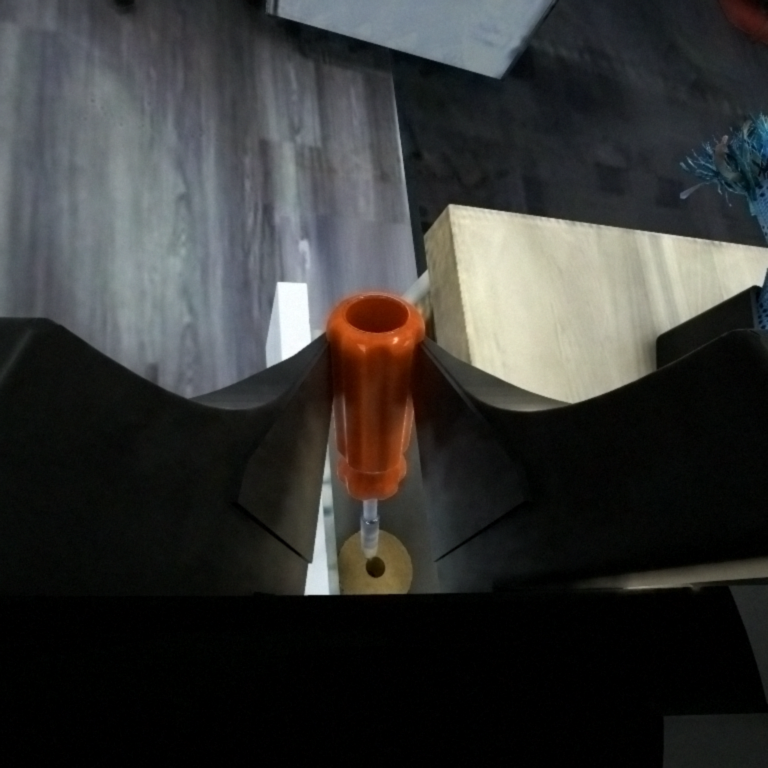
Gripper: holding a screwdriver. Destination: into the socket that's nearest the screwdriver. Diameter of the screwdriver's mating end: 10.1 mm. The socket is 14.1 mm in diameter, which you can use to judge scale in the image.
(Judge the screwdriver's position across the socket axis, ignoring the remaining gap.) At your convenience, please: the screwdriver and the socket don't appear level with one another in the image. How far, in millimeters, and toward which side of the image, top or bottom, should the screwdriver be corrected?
Toward the top, 4.4 mm
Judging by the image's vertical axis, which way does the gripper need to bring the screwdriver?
Up
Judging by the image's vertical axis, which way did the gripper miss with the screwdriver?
Down
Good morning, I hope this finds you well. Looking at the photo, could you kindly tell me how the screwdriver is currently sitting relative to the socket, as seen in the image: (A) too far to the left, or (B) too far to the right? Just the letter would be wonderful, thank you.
A
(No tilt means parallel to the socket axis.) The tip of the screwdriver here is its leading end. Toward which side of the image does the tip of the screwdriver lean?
Right
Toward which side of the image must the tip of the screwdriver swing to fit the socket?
Left
